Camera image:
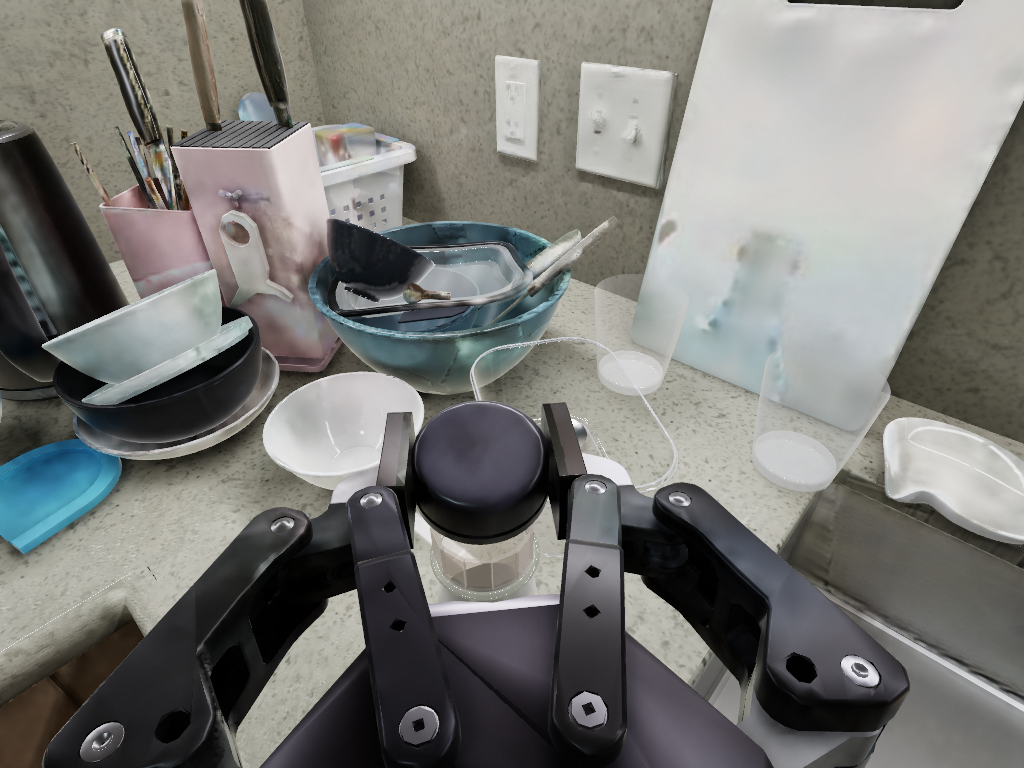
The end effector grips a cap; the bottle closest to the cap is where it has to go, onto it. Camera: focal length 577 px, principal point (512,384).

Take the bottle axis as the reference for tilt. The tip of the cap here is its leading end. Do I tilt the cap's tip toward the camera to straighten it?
Yes.
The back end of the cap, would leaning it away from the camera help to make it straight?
Yes
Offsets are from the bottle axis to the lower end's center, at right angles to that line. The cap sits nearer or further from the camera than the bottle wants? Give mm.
Nearer, 6 mm.
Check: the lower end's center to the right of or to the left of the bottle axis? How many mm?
0 mm
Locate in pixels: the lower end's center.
(481,483)
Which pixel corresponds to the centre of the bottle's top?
(482,519)
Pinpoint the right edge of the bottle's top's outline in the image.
(534,515)
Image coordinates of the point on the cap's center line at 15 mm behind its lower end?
(480,454)
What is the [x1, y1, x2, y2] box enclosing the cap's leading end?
[413, 430, 549, 545]
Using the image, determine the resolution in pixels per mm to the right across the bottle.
3.0
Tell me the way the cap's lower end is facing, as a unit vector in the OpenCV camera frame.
[-0.02, 0.68, 0.74]
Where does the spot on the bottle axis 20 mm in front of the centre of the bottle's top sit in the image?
(480,477)
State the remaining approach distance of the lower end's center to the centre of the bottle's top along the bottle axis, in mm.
24 mm
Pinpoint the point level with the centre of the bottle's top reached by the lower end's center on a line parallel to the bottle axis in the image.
(484,533)
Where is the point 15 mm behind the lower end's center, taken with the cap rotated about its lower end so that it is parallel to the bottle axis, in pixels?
(479,447)
